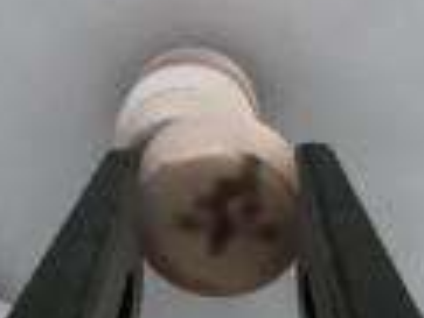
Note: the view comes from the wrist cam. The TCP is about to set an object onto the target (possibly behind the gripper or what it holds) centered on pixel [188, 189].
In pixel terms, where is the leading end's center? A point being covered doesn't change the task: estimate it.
(218,180)
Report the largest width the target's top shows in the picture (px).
157 px
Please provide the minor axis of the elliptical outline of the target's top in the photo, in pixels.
140 px
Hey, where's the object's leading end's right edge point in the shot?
(300,185)
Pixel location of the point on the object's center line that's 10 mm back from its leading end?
(218,228)
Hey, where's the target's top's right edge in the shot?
(267,192)
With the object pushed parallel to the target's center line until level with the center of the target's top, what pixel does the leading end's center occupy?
(218,173)
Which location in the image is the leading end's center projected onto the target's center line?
(187,196)
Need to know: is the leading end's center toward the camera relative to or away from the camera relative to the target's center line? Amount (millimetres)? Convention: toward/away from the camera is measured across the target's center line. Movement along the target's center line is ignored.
Toward, 3 mm
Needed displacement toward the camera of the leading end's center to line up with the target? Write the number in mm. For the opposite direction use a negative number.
-3
